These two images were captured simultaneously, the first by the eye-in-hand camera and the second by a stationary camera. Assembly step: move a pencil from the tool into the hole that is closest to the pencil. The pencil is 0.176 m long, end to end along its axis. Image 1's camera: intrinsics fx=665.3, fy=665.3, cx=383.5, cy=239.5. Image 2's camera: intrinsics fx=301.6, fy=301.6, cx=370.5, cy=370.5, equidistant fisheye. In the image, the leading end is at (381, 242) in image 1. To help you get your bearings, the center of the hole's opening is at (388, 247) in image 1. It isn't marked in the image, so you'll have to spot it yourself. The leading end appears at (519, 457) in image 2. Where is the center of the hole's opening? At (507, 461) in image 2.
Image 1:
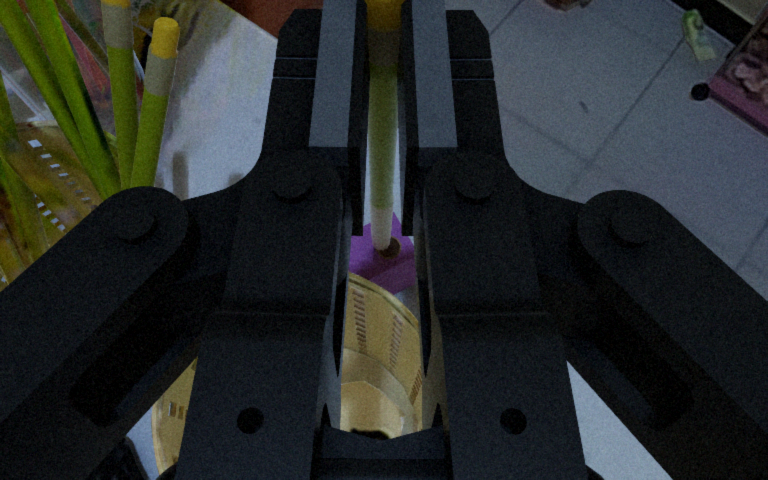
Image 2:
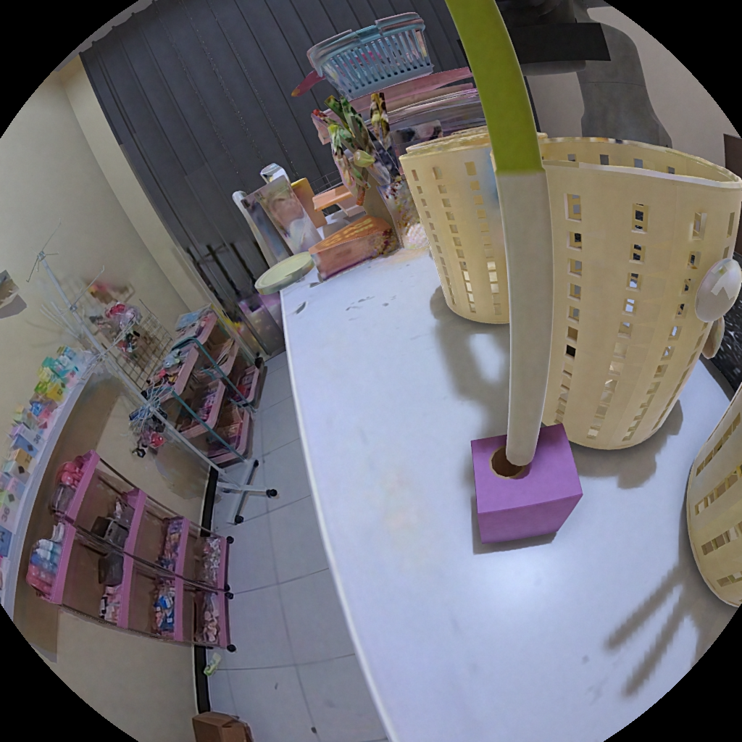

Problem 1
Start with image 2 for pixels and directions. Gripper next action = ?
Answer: Swing the pencil's top 3° left and 9° towards the camera, pivoting on its leading end. Move the pencil 3 mm left and 1 mm away from the camera. Then guide it straight in.
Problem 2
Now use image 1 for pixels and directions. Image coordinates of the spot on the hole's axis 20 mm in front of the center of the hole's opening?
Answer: (389, 227)
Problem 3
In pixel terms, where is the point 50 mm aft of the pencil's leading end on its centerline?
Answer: (381, 209)
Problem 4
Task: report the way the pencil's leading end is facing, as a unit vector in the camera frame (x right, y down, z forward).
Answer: [-0.01, 0.22, 0.98]
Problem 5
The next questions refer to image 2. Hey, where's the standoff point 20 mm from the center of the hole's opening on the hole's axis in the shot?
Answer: (508, 419)
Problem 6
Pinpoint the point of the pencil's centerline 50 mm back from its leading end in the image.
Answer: (529, 254)
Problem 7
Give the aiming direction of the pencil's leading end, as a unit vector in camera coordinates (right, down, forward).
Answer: [0.26, 0.79, 0.55]
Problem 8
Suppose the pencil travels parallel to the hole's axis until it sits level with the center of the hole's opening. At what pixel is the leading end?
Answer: (518, 465)
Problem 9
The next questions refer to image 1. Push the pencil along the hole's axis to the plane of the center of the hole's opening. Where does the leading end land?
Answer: (380, 246)
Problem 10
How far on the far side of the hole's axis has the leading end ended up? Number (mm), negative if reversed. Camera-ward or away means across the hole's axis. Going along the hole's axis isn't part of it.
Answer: 0
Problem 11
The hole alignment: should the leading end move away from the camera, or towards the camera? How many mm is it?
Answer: 0 mm
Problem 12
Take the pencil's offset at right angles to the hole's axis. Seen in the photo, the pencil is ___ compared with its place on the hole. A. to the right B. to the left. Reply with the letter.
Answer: B
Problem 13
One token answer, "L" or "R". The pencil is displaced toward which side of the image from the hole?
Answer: L
